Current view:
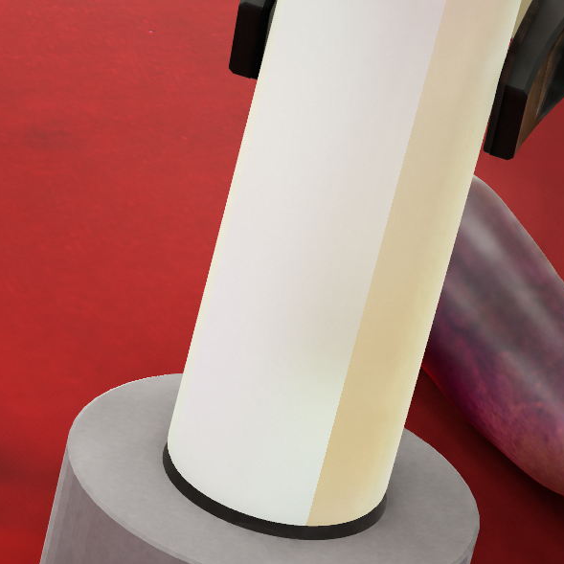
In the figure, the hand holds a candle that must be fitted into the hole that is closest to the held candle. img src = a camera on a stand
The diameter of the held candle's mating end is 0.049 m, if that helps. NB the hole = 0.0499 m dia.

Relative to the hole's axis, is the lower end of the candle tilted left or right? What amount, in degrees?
1° left
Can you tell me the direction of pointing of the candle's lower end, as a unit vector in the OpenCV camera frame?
[-0.23, 0.87, 0.44]
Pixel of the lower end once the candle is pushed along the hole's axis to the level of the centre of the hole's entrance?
[275, 470]
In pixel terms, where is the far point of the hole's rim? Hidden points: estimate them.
[288, 424]
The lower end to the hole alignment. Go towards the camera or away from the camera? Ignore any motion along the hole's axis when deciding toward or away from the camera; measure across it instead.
towards
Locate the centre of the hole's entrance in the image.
[275, 477]
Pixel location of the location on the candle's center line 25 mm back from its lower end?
[301, 369]
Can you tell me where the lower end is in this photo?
[275, 469]
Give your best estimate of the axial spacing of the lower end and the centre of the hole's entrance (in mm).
0.4
